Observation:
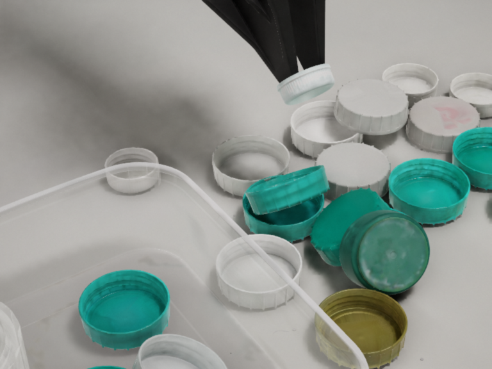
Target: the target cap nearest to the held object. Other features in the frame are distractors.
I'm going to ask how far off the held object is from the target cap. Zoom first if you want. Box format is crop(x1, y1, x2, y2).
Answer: crop(160, 10, 450, 300)
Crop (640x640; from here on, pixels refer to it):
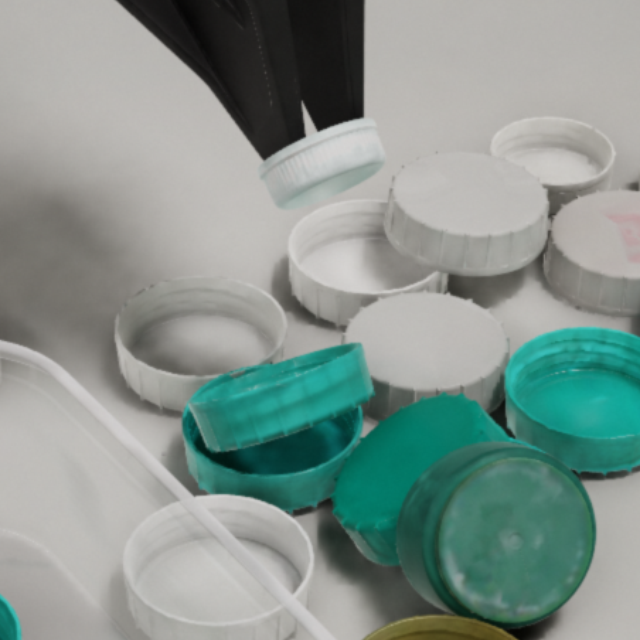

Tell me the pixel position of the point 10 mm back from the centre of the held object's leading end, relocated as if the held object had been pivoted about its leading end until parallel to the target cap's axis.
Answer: [318, 143]

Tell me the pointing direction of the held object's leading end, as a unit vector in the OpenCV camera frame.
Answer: [0.39, 0.92, -0.11]

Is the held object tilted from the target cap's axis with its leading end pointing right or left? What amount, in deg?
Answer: right, 4°

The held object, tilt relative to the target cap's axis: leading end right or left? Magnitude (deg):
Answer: right, 4°

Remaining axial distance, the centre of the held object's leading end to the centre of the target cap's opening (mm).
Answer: 34.7 mm

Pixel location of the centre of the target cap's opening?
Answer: [274, 372]

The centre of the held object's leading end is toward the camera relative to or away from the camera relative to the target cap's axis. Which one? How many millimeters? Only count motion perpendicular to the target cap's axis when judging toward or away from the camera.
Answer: Hard to tell from this view: probably between 10.0 mm toward and 4.0 mm away. I'd look again from closer, or from another side.

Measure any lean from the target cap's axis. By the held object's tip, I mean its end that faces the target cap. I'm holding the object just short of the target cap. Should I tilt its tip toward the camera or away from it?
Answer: Away from the camera.

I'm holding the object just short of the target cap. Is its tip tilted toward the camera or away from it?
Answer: Toward the camera.

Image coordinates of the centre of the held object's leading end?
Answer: [333, 187]

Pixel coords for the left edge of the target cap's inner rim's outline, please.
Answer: [190, 401]

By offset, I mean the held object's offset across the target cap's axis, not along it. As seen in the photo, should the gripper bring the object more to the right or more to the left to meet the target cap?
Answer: It should bring it more to the left.

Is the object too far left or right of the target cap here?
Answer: right
